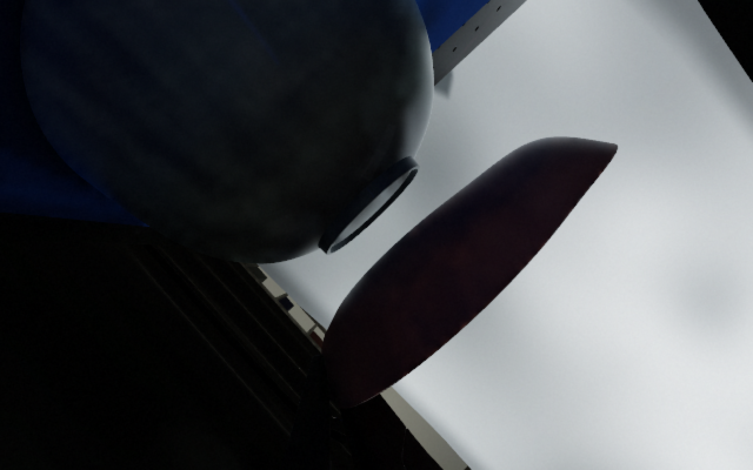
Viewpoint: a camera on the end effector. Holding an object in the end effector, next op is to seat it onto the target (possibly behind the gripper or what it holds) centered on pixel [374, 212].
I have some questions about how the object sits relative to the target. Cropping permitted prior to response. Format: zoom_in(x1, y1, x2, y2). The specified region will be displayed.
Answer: zoom_in(170, 80, 540, 450)
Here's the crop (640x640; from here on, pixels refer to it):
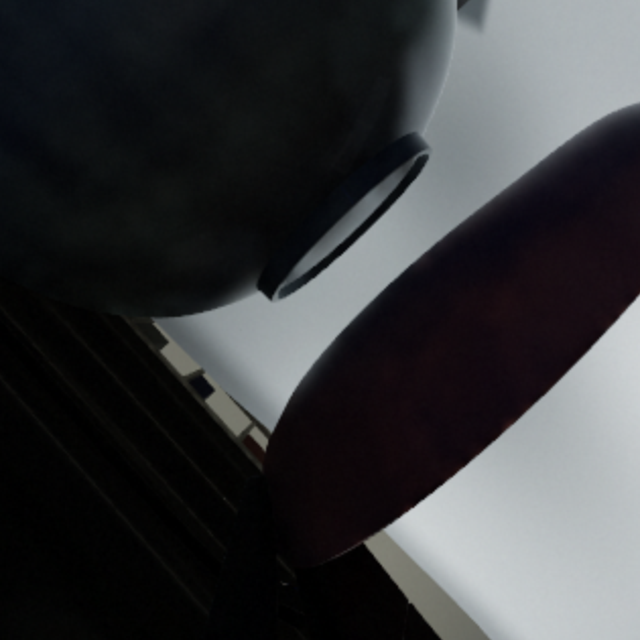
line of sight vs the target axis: 83.1°
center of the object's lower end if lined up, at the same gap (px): (416, 294)
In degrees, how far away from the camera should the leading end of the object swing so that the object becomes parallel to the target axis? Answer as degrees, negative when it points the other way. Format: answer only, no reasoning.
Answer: -9.0
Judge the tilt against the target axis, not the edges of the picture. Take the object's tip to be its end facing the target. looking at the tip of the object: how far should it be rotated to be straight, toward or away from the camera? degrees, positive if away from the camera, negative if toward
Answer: -9.0°
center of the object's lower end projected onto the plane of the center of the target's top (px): (364, 221)
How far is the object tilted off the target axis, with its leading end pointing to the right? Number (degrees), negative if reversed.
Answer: 0.3
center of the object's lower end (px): (424, 284)
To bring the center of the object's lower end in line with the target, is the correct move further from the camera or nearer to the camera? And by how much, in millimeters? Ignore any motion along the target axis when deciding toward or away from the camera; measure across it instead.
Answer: Unclear from this view: probably between 19.0 mm nearer and 0.0 mm. I'd look again from closer, or from another side.
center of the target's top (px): (354, 229)
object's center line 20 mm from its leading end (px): (477, 340)
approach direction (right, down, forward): [-0.69, -0.73, 0.05]
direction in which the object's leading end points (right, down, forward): [-0.66, -0.72, 0.21]
